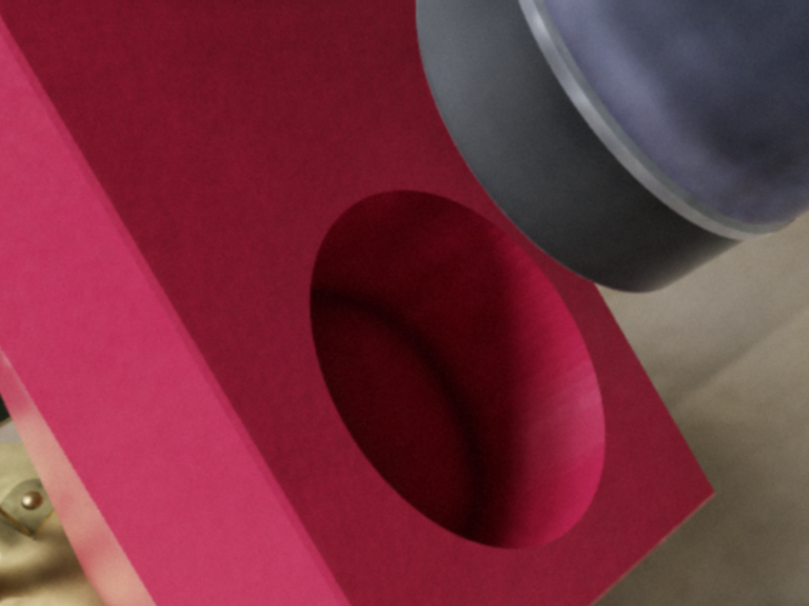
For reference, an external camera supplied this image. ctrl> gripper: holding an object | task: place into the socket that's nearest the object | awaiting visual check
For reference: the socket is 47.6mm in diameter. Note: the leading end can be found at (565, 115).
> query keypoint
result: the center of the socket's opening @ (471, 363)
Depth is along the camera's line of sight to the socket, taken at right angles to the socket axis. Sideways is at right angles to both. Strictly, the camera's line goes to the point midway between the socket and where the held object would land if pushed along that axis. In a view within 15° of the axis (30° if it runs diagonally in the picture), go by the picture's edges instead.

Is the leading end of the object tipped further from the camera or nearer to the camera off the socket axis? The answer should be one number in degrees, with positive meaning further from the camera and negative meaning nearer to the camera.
-1

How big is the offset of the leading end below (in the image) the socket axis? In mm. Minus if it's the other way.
-16.2

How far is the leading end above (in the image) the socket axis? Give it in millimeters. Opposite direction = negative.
16.2
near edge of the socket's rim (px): (363, 454)
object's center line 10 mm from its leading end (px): (640, 54)
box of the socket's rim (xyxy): [310, 190, 604, 548]
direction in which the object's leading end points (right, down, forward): [-0.58, 0.30, 0.76]
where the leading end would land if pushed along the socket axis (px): (417, 238)
